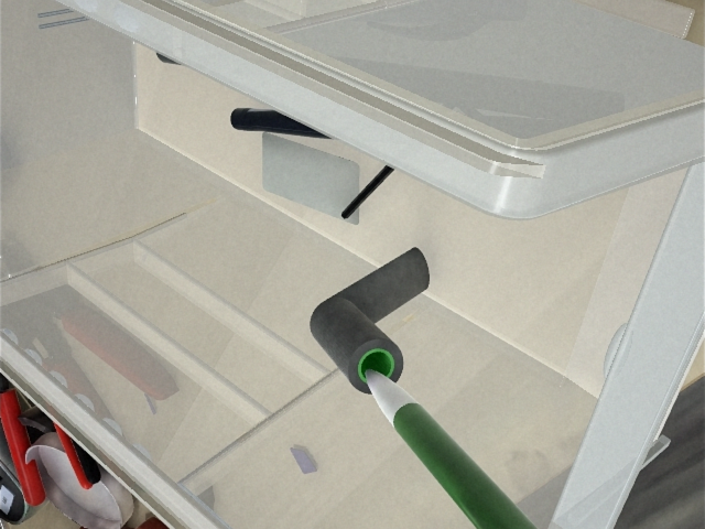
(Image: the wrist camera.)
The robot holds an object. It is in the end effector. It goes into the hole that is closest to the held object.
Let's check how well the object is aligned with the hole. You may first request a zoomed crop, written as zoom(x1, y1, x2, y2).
zoom(310, 330, 430, 450)
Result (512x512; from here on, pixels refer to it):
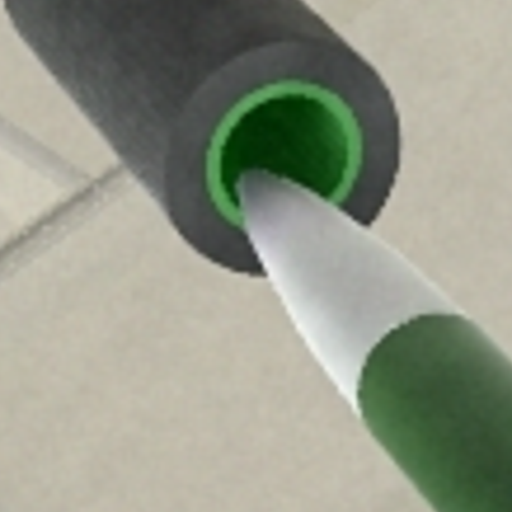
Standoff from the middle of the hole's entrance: 0.0026 m
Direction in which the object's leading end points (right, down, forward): [-0.30, -0.24, 0.92]
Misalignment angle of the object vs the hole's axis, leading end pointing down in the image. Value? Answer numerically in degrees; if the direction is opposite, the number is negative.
0
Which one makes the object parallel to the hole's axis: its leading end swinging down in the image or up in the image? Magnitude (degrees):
0°
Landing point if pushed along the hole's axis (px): (233, 162)
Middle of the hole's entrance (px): (284, 159)
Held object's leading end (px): (246, 177)
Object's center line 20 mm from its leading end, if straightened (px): (356, 300)
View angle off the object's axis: 29°
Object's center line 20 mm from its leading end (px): (354, 299)
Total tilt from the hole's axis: 0°
